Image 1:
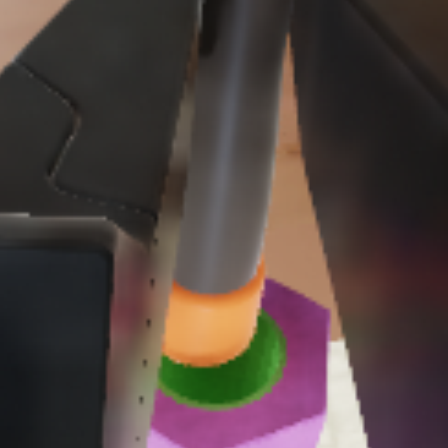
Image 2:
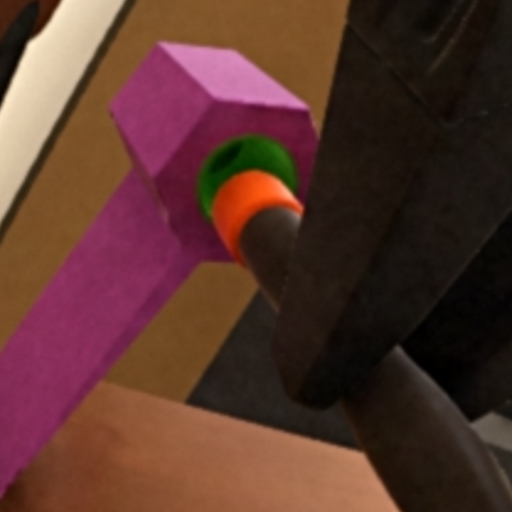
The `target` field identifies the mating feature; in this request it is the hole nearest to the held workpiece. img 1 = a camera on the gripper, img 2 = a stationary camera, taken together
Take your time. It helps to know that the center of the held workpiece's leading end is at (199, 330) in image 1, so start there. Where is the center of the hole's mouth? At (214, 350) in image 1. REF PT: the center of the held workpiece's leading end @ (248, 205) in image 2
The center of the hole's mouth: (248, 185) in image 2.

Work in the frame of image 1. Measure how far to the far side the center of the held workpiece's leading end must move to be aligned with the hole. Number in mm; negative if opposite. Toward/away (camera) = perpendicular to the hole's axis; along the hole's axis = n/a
-2.2

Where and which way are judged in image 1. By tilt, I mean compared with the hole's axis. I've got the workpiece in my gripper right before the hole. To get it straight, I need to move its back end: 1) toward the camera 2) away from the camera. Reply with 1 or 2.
1

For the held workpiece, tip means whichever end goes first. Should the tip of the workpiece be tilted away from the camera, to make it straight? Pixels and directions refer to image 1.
Yes
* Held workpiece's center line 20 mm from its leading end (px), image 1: (217, 210)
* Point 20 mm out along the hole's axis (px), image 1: (232, 236)
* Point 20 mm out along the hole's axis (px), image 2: (292, 237)
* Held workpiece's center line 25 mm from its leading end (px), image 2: (301, 279)
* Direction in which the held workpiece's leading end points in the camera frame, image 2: [-0.22, -0.40, 0.89]
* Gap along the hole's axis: 0.4 mm
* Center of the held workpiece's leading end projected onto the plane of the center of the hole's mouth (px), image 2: (247, 204)
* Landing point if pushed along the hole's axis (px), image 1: (199, 332)

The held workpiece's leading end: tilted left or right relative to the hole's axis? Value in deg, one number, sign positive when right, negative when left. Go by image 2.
1

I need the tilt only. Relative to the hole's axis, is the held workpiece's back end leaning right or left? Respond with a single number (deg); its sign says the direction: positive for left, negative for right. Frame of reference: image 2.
1
